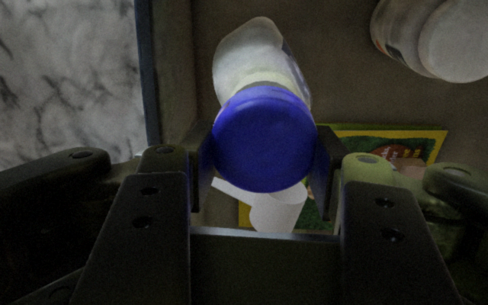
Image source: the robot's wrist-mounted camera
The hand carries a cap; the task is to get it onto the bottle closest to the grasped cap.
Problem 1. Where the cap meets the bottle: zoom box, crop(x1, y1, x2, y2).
crop(180, 40, 360, 220)
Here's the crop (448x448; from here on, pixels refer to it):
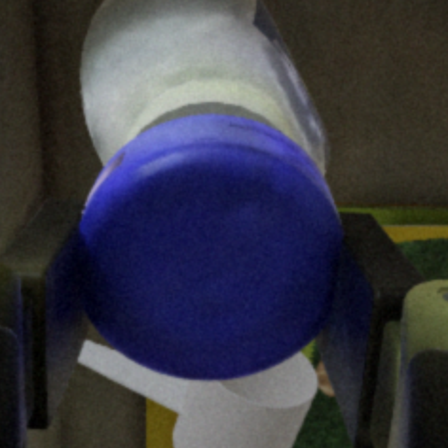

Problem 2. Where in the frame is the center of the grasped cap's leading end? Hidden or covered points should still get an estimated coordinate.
(208, 229)

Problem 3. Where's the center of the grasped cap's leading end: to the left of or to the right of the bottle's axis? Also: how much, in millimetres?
left, 0.1 mm

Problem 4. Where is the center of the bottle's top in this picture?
(208, 193)

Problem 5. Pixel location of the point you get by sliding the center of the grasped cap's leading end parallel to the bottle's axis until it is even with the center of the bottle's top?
(208, 175)

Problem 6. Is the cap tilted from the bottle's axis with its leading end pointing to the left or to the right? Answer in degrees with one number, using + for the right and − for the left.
0

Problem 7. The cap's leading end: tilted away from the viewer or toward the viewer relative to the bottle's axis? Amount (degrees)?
toward, 1°

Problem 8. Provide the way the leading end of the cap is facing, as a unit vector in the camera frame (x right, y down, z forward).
[0.05, -0.50, 0.87]

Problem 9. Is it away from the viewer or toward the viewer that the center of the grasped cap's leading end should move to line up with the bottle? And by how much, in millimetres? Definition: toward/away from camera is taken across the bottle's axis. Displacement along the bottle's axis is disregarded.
away, 3.7 mm

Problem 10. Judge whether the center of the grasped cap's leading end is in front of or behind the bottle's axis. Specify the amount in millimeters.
in front, 3.7 mm

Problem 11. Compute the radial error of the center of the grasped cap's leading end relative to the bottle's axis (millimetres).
3.7 mm
